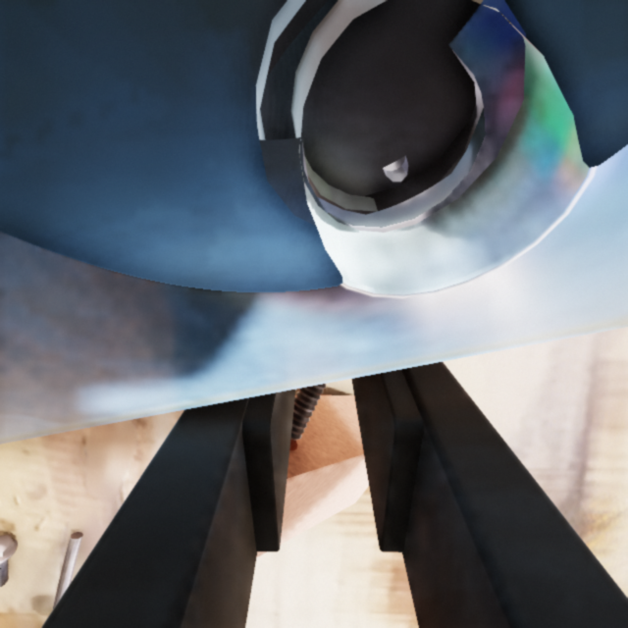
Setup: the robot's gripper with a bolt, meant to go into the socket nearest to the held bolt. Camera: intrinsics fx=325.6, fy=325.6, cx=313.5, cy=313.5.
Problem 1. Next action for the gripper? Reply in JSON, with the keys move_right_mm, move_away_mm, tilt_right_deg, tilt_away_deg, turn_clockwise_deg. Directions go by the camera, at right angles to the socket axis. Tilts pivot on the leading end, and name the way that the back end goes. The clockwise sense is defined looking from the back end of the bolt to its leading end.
{"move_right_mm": 0.0, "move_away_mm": -1.8, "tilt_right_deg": 9, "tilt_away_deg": -8, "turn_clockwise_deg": 0}
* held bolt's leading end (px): (289, 434)
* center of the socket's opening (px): (286, 439)
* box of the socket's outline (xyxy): [274, 429, 297, 450]
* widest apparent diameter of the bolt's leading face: 24 px
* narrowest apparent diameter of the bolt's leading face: 9 px
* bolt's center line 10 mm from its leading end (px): (307, 397)
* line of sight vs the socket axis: 59°
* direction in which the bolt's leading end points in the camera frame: [-0.43, 0.90, 0.02]
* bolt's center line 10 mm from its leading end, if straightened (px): (311, 403)
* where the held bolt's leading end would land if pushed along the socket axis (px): (288, 436)
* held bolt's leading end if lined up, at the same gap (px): (287, 438)
